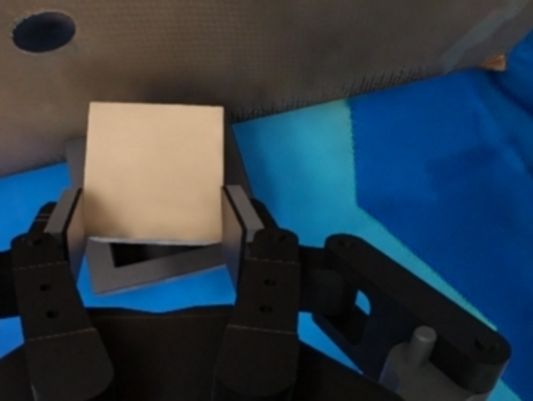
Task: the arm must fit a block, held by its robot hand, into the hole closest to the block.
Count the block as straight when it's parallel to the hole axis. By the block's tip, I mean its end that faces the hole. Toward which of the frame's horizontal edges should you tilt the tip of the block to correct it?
Toward the bottom edge
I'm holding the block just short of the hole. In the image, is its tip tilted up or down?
Up
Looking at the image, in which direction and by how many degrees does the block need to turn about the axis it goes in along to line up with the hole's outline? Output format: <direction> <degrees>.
counterclockwise 15
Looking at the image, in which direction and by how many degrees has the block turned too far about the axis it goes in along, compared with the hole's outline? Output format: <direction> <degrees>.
clockwise 15
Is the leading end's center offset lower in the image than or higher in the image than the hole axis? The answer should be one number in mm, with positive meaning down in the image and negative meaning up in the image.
-3.6
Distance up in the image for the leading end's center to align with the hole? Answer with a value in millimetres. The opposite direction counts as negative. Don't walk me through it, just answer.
-3.6
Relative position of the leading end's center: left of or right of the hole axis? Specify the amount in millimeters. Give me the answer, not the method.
0.1 mm left
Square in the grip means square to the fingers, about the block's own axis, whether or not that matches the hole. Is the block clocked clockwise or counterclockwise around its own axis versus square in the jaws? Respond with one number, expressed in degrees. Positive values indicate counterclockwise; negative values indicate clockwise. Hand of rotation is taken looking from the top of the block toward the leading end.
-3
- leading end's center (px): (153, 190)
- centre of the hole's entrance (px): (153, 208)
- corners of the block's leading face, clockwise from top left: (103, 136), (207, 140), (205, 245), (97, 241)
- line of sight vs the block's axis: 8°
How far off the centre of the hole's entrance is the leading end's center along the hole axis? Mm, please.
Hard to tell when looking along the axis: about 0 to 23 mm. A look from the side would help.
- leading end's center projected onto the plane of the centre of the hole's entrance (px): (152, 201)
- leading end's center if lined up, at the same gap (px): (153, 198)
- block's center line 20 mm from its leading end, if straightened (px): (154, 177)
